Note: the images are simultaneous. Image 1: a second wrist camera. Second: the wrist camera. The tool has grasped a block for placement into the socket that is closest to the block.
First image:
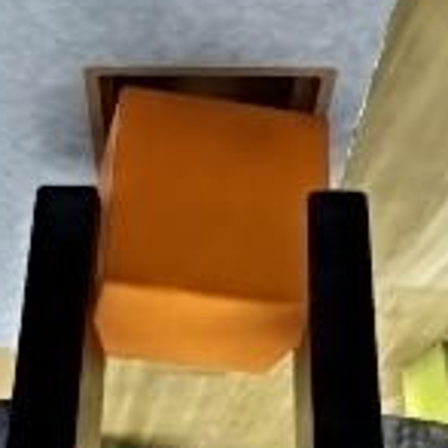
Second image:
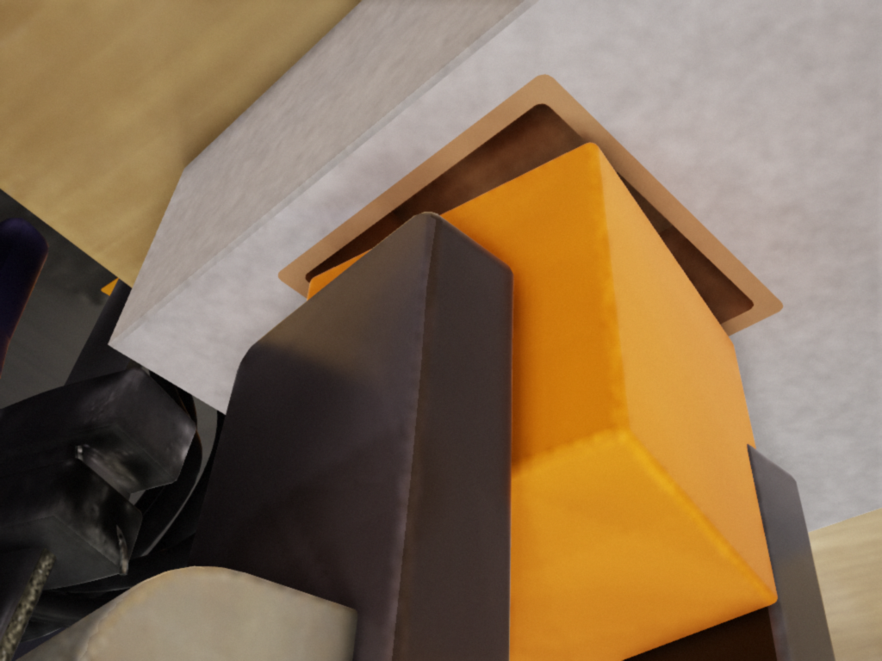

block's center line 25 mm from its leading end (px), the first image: (195, 329)
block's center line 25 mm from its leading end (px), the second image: (534, 581)
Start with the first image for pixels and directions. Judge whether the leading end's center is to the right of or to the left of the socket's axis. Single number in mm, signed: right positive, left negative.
-0.3
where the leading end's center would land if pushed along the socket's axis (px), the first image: (203, 138)
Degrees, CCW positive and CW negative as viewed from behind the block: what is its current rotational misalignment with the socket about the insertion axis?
-11°
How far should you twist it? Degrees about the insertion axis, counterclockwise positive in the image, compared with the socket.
+11
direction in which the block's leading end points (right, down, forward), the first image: [0.06, -0.90, 0.43]
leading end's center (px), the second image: (526, 310)
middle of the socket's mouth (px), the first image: (205, 139)
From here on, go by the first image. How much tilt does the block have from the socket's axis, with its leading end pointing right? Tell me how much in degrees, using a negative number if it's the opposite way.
2
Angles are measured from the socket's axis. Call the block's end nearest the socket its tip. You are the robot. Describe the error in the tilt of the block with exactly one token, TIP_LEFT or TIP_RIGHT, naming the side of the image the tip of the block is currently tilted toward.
TIP_RIGHT
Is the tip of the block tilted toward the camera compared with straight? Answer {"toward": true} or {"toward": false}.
{"toward": true}
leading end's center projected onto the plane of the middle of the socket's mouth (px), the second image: (527, 293)
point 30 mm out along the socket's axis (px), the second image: (505, 621)
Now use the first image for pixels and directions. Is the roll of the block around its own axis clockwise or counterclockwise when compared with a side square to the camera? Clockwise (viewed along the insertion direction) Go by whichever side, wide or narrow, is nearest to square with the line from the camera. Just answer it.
clockwise
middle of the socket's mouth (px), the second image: (525, 291)
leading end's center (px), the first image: (203, 151)
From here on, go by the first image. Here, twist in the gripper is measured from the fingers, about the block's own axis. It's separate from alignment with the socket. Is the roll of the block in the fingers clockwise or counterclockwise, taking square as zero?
clockwise
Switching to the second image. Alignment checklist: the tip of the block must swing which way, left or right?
right
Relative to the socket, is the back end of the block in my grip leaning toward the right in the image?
Yes
